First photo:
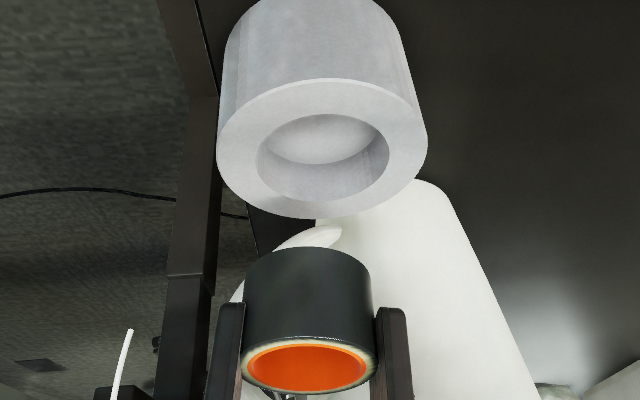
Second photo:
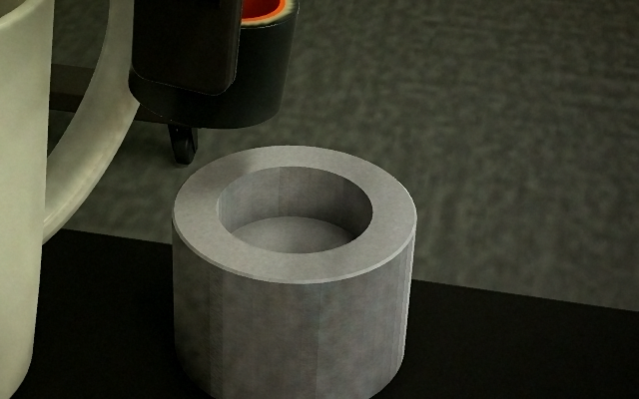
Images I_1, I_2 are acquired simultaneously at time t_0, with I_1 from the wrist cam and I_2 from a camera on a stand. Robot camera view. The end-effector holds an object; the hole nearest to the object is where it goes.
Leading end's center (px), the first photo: (307, 283)
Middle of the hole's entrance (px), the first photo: (322, 162)
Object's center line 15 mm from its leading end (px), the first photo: (307, 331)
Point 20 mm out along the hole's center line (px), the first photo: (328, 223)
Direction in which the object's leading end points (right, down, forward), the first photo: [-0.01, -0.74, 0.67]
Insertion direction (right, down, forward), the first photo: [-0.07, -0.81, 0.58]
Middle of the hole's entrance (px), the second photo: (294, 207)
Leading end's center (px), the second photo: (205, 91)
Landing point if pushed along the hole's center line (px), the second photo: (206, 181)
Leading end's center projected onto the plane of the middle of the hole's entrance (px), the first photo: (304, 211)

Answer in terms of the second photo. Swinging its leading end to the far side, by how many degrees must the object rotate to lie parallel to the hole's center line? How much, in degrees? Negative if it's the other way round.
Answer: +2

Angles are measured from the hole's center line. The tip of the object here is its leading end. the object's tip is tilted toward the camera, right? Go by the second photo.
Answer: yes

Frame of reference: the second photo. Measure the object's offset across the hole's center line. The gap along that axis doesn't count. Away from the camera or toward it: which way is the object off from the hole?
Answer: away

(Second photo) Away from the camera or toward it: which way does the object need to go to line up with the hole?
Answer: toward

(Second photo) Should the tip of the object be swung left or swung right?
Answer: It should be swung right.

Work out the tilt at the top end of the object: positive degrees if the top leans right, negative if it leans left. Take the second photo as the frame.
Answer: +8°

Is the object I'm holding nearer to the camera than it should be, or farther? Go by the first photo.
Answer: It's farther than it should be.

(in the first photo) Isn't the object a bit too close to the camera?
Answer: No
